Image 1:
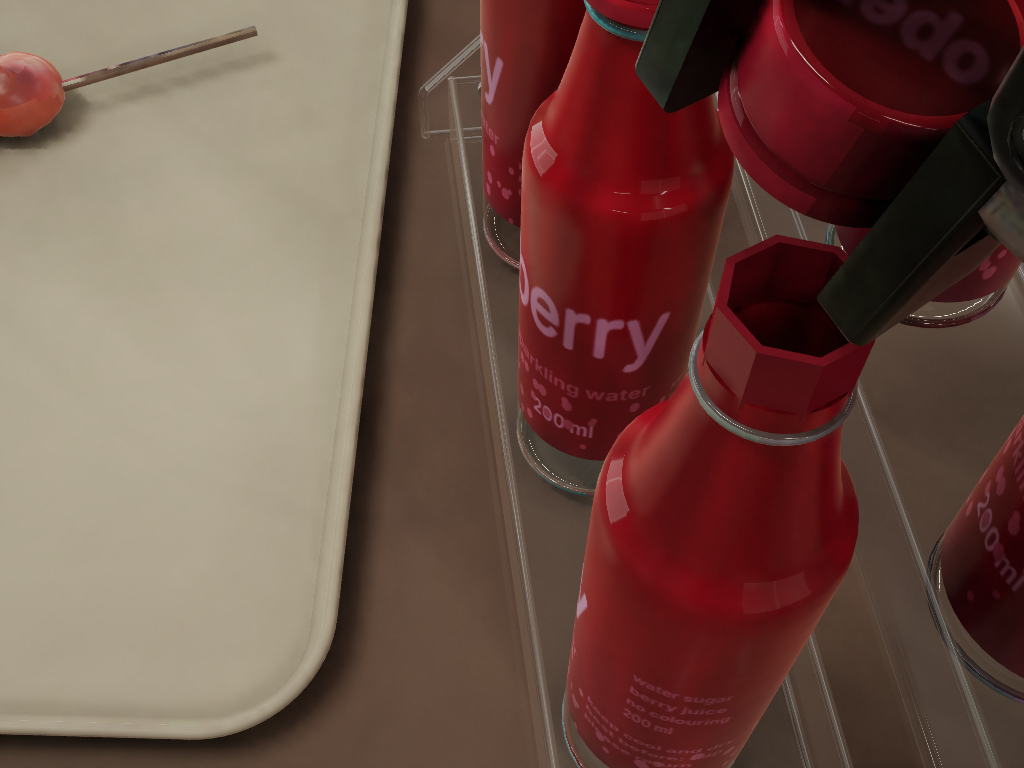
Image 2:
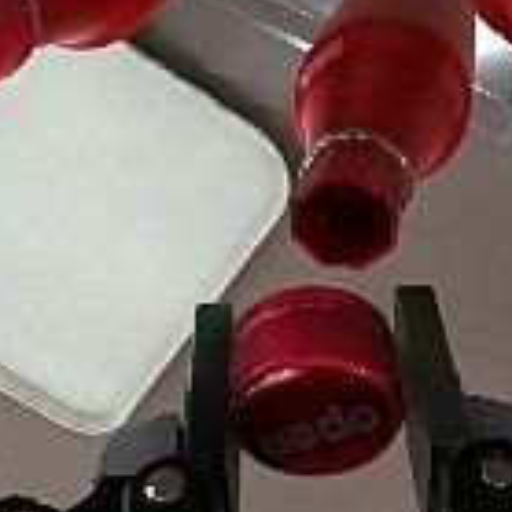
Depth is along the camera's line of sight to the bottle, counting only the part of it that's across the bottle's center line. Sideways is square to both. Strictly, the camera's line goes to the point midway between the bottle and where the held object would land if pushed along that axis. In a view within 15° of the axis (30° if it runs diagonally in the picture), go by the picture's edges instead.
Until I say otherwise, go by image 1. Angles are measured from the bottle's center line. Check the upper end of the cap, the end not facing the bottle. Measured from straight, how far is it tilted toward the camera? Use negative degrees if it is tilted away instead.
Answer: 7.6°

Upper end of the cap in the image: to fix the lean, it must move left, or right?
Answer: left

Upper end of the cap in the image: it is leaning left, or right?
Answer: right

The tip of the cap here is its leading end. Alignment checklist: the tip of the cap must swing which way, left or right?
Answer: right

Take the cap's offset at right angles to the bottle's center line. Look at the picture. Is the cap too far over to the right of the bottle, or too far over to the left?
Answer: left

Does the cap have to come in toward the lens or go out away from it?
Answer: out

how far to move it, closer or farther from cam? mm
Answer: farther, 3.5 mm
